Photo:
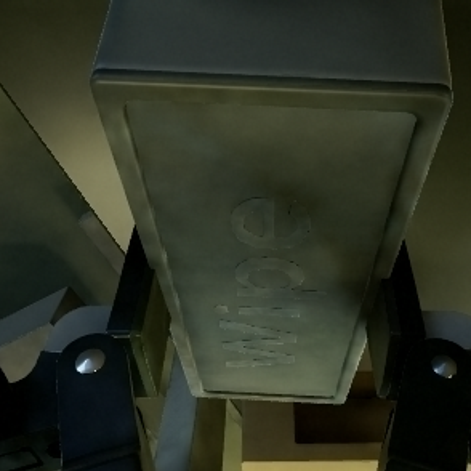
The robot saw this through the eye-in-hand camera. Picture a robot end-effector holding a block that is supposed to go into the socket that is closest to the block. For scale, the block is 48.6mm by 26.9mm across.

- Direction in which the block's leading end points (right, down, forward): [-0.01, 0.47, 0.88]
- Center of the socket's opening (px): (361,405)

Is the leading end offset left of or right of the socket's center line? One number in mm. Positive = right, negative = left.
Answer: -33.6
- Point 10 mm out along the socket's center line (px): (364,394)

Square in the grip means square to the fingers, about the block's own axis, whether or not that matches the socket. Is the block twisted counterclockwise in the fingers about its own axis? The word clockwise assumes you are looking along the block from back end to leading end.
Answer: No
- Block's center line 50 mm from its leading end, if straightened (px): (269,274)

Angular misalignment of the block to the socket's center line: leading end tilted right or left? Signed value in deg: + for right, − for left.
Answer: -1

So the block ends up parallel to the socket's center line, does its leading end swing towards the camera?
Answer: Yes

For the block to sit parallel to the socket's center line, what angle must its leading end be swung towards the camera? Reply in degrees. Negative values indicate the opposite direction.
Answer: +4
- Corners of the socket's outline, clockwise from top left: (292,371), (422,370), (434,442), (294,443)
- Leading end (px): (270,362)
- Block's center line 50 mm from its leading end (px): (271,286)

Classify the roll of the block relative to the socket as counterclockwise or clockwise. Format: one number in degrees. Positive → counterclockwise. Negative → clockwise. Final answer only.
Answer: -3

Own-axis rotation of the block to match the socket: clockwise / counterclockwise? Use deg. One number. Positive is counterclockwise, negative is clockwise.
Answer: +3
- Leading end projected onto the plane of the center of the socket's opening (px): (270,401)
